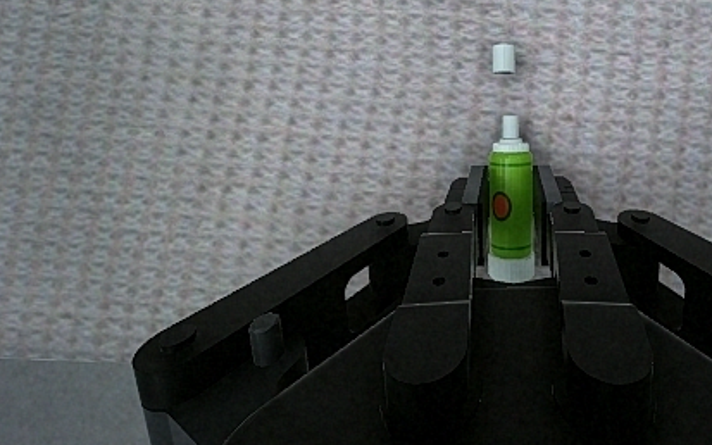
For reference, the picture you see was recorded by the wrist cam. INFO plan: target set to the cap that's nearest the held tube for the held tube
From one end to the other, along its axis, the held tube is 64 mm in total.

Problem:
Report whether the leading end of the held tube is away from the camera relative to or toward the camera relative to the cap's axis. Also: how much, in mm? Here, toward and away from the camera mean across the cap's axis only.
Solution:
Unclear from this view: somewhere between 9.0 mm toward and 17.0 mm away. A closer look or another angle would help.

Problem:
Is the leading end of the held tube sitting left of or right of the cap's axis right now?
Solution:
Right

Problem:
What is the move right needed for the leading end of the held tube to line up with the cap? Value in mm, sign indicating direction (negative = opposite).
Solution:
-2.6
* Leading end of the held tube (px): [510, 116]
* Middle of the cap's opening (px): [503, 72]
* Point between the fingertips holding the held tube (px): [511, 195]
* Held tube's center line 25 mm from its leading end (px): [510, 177]
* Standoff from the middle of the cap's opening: 18.1 mm
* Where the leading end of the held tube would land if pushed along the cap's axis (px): [509, 72]
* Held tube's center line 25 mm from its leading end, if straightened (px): [511, 177]
